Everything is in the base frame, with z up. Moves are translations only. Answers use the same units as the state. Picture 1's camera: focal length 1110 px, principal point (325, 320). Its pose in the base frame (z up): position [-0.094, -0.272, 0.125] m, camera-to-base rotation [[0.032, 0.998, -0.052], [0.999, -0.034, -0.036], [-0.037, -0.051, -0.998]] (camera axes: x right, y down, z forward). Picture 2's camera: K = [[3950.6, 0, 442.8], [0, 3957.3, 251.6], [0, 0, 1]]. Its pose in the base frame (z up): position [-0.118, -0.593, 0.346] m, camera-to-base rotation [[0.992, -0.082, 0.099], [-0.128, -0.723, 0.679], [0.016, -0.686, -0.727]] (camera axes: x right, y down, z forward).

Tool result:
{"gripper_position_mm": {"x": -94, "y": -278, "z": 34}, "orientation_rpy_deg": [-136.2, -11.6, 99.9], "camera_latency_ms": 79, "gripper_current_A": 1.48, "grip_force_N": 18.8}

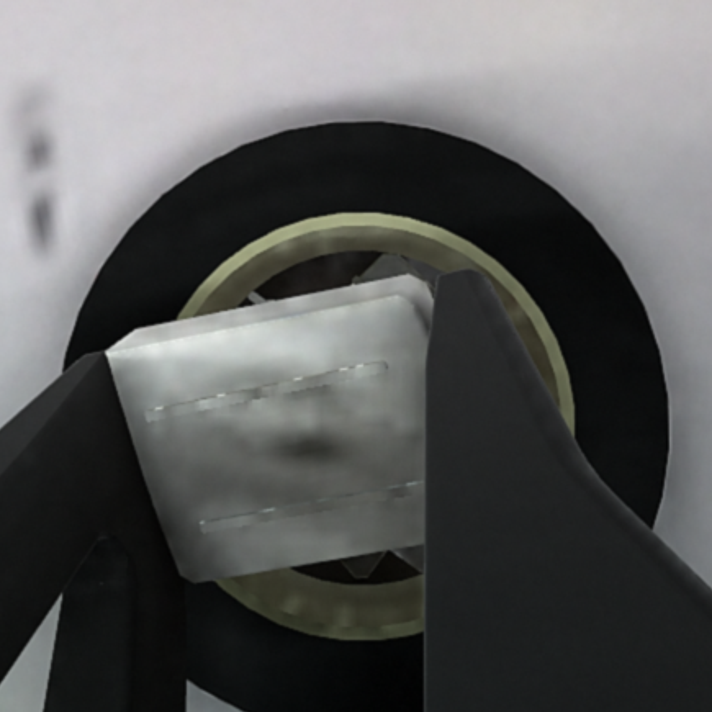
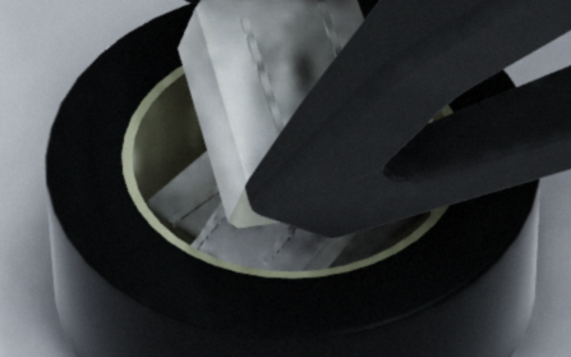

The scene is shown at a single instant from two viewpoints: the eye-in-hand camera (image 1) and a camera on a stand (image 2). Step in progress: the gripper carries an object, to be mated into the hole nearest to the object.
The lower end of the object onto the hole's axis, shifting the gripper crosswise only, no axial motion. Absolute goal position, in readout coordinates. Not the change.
{"x": -92, "y": -275, "z": 34}
